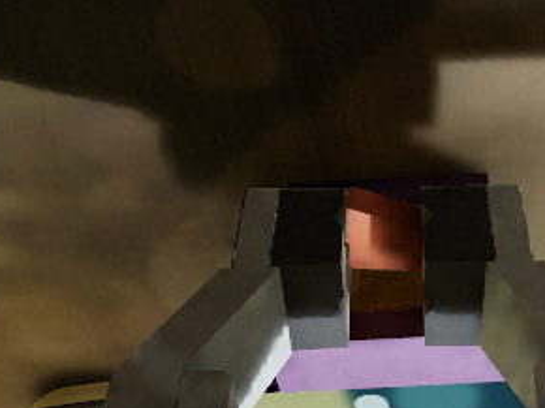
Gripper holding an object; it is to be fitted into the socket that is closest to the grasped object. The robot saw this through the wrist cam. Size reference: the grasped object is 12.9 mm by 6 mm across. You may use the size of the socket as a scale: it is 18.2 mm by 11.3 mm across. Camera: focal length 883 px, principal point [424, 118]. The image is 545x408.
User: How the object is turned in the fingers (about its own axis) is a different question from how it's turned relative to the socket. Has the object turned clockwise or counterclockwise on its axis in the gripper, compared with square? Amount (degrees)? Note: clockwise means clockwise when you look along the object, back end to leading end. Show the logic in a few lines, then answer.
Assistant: Across its leading end, its midline runs from [348, 257] to [426, 260]
Square in the fingers, that would run from [348, 261] to [426, 256]
So it's rolled about 8° clockwise
So: clockwise, 8 degrees
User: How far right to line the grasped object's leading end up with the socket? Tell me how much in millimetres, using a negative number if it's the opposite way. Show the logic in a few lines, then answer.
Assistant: Leading end at [387, 258], socket at [400, 276]
Gap along the axis ≈ 2.3 mm
Pushed straight in, it lands at [388, 268]
Its miss has a component of 11.1 px left
Scale that way ≈ 6.3 px/mm
Offset = 11.1 / 6.3 = 1.8 mm
So: 1.8
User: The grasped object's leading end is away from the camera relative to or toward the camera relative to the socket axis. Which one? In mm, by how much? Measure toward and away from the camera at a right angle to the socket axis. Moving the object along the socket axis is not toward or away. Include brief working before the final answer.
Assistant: Leading end at [387, 258], socket at [400, 276]
Gap along the axis ≈ 2.3 mm
Pushed straight in, it lands at [388, 268]
Its miss has a component of 9.6 px away from the camera
Scale that way ≈ 4.97 px/mm
Offset = 9.6 / 4.97 = 1.9 mm
So: away, 1.9 mm
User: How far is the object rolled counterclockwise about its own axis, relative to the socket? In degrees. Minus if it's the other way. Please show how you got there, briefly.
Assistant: Across its leading end, its midline runs from [348, 257] to [426, 260]
Matched to the socket, that would run from [348, 261] to [426, 256]
So it's rolled about 7° clockwise
So: -7
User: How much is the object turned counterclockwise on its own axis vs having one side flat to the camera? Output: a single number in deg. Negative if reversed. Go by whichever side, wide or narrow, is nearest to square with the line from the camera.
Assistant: -13
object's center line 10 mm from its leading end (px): [381, 215]
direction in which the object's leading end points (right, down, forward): [0.06, 0.75, 0.65]
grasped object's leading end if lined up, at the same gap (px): [399, 267]
